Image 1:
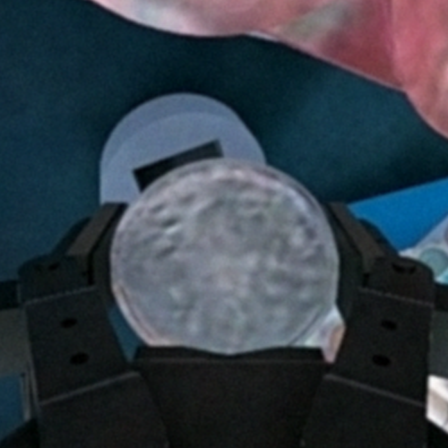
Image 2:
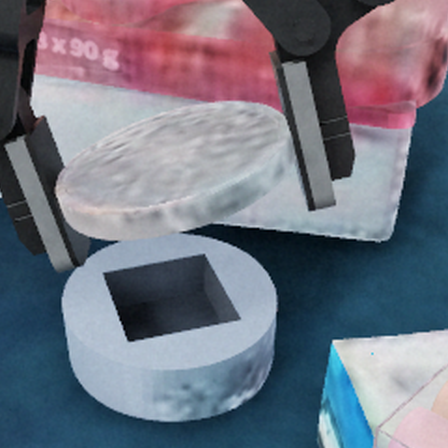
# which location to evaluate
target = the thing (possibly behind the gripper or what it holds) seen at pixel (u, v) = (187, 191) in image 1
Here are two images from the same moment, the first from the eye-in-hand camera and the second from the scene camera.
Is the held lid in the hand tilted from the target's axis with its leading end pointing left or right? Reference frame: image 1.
right
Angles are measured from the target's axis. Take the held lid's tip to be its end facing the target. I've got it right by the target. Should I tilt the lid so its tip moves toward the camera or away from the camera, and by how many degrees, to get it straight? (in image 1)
Tip toward the camera, 10°
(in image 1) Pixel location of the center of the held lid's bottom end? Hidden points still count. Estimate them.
[223, 260]
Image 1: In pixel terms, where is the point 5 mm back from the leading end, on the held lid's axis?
[223, 271]
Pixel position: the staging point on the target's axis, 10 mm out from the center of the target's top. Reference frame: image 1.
[193, 207]
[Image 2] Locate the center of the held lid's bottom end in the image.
[175, 177]
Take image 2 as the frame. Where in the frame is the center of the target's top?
[168, 294]
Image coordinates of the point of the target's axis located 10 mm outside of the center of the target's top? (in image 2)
[167, 265]
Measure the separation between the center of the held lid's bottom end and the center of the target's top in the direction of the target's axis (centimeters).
3.74
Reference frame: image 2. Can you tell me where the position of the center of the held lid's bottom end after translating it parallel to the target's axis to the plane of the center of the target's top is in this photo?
[178, 292]
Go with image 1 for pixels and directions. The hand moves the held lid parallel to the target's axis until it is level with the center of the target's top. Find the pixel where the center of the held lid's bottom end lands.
[195, 188]
